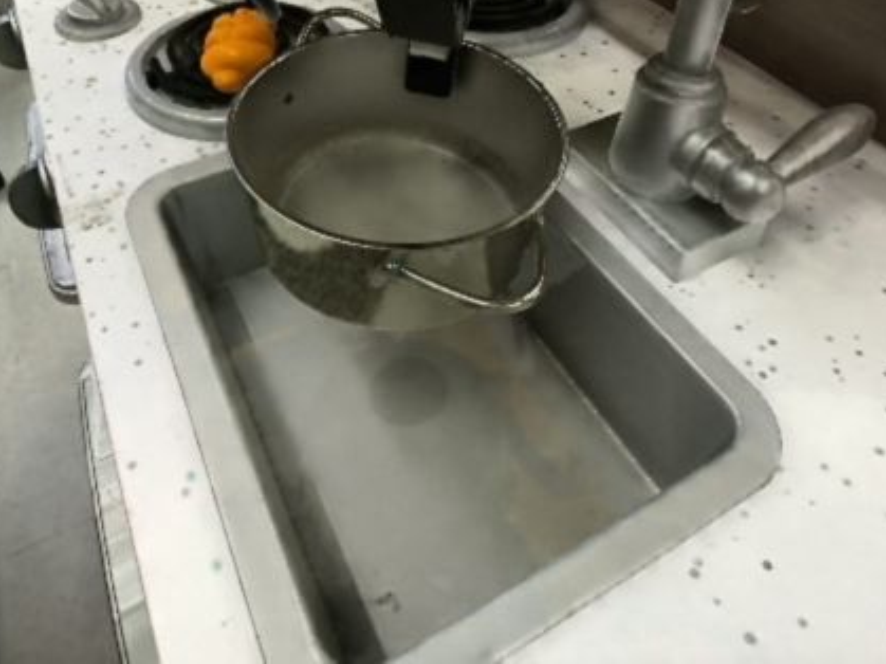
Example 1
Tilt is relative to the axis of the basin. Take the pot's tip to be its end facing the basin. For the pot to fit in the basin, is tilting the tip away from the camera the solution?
No
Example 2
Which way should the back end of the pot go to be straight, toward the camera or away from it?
Away from the camera, by 2.5°.
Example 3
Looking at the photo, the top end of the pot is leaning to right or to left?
right
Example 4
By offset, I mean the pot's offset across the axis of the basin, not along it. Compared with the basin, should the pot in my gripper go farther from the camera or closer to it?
It should go closer to the camera.
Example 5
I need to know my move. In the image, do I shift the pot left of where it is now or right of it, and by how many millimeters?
Right of it, 5 mm
